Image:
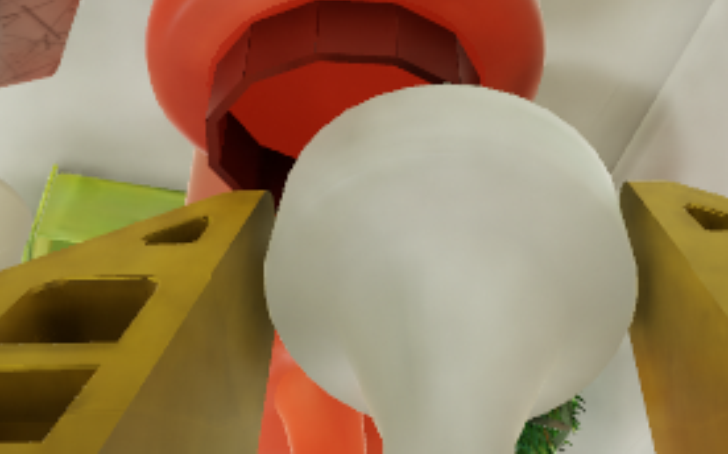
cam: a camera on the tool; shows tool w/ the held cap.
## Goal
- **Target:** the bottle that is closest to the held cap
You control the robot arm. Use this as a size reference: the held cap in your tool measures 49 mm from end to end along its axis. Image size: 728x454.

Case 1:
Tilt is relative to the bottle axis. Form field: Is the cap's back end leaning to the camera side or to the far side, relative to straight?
The back end leans 18° to the camera side.

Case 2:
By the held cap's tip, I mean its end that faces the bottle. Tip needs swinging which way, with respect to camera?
Toward the camera.

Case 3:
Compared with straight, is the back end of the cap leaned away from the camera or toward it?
Toward the camera

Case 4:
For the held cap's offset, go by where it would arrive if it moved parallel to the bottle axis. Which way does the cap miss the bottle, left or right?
right

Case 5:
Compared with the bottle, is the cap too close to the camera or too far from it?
Too far

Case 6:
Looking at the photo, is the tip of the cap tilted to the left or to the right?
To the right.
